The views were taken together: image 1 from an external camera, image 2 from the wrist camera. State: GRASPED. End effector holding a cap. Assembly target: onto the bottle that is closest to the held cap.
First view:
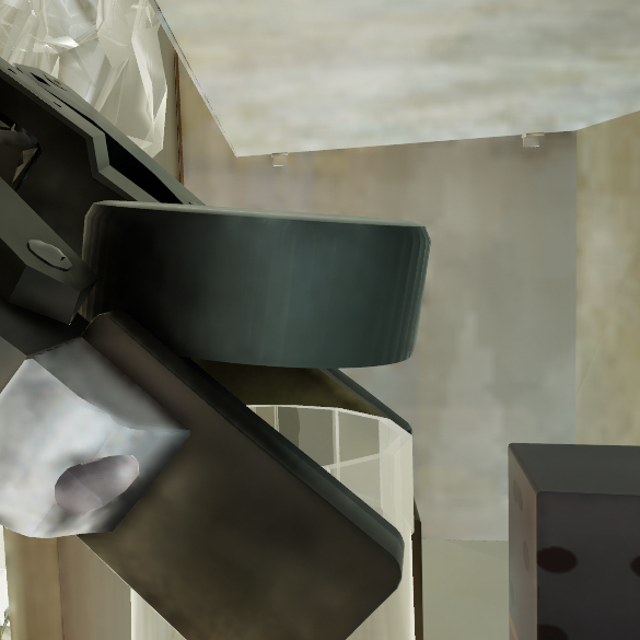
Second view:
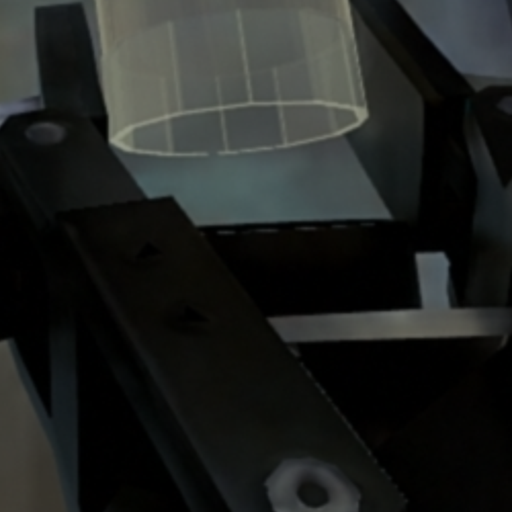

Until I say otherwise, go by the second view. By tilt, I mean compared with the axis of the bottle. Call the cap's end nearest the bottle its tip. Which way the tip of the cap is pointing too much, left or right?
It points too much to the right.
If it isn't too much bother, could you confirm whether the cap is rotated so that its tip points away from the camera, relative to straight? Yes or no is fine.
No
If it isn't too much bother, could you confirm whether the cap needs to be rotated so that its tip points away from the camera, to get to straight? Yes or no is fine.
Yes
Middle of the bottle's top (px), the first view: [262, 432]
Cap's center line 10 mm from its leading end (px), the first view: [247, 254]
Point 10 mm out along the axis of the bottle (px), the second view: [247, 205]
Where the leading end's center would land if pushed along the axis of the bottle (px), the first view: [243, 433]
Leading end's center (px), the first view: [239, 333]
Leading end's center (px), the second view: [246, 225]
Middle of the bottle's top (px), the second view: [237, 131]
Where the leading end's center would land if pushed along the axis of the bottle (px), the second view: [233, 128]
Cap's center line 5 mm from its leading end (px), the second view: [250, 265]
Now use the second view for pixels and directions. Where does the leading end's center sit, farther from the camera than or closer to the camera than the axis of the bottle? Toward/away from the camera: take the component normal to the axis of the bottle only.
Closer
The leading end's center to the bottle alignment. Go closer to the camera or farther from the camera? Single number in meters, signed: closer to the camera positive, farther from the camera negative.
-0.0024
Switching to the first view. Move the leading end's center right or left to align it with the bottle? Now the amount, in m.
0.0024 m right
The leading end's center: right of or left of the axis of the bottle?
Left
